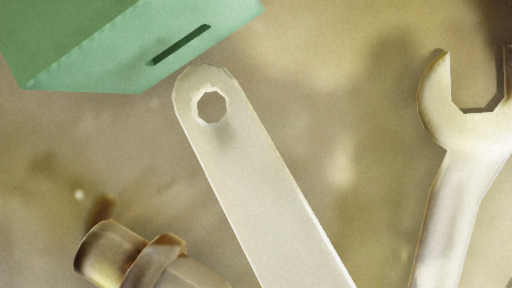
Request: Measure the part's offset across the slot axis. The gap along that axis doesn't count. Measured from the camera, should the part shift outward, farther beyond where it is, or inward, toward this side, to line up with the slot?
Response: Outward
